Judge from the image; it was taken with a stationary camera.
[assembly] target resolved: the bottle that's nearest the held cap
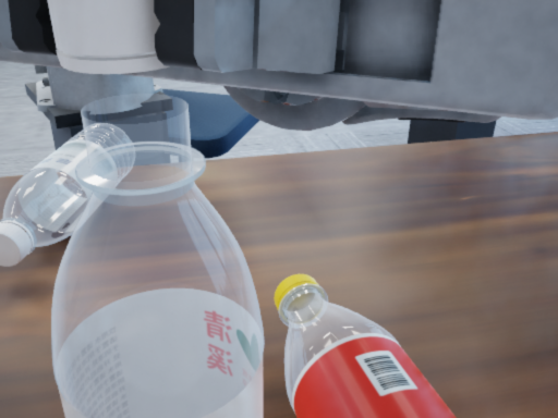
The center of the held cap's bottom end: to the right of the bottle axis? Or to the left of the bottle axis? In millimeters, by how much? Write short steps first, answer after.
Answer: Leading end at [128, 57], bottle at [142, 161]
Gap along the axis ≈ 26.8 mm
Pushed straight on, it lands at [140, 161]
Its miss has a component of 2.0 px to the left
Scale that way ≈ 3.92 px/mm
Offset = 2.0 / 3.92 = 0.5 mm
Answer: left, 0.5 mm
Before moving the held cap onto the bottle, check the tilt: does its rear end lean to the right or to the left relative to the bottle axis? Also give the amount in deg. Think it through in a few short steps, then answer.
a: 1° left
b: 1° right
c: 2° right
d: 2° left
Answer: Leading end at [128, 57]
10 mm back along its center line: [121, 13]
If it were straight, that would be at [123, 13]
The difference has a component of 1.6 px to the left
At about 4.47 px/mm, that's 1.6 / 4.47 = 0.4 mm
Its rear end leans asin(0.4 / 10) = 2° that way, so its leading end points to the right
Answer: d
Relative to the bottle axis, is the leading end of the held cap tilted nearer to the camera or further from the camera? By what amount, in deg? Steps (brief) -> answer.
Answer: If it were straight, the held cap would be seen about 79° from end-on
It's seen about 78° from end-on
Its rear end leans 79 - 78 = 1° nearer to the camera, so its leading end points further from the camera
Answer: further, 1°
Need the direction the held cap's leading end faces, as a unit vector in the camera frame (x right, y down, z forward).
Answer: [0.02, 0.88, 0.48]
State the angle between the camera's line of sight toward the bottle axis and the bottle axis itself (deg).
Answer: 68°
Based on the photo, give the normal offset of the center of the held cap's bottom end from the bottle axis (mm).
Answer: 0.5 mm
